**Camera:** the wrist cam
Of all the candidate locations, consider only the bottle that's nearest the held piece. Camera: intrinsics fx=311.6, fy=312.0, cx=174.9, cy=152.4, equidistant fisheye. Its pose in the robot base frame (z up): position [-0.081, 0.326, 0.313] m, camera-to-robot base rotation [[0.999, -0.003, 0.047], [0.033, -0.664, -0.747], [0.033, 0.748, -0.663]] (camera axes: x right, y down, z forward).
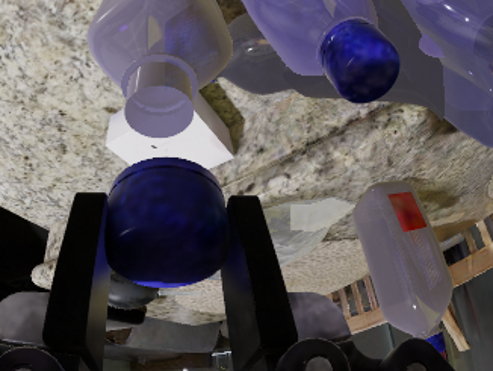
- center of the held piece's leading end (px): (165, 202)
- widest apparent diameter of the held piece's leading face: 114 px
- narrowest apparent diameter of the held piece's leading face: 81 px
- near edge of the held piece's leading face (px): (166, 156)
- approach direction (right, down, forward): [-0.03, -0.75, 0.66]
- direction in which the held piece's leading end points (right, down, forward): [-0.03, -0.59, 0.81]
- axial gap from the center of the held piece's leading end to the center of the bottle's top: 42 mm
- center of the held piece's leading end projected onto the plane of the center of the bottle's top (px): (164, 101)
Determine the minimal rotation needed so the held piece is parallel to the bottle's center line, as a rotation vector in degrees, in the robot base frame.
[12, 1, 0]
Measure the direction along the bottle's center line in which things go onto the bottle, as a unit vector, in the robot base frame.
[0.00, 0.00, -1.00]
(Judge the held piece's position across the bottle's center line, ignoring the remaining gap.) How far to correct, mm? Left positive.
2 mm
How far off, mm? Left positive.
-2 mm
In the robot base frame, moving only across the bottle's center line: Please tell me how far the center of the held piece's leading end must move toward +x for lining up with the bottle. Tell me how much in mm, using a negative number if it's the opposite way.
-2
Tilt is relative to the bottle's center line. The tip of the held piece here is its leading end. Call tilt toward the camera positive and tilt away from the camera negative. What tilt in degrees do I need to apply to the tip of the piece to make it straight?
+12.5°
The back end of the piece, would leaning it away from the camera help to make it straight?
Yes
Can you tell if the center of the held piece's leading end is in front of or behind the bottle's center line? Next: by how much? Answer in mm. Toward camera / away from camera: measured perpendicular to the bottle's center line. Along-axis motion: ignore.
in front, 6 mm
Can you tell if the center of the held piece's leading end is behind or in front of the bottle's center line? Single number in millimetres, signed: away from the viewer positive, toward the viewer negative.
-6
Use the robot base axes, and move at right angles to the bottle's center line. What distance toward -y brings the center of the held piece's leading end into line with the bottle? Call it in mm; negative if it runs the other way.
+6
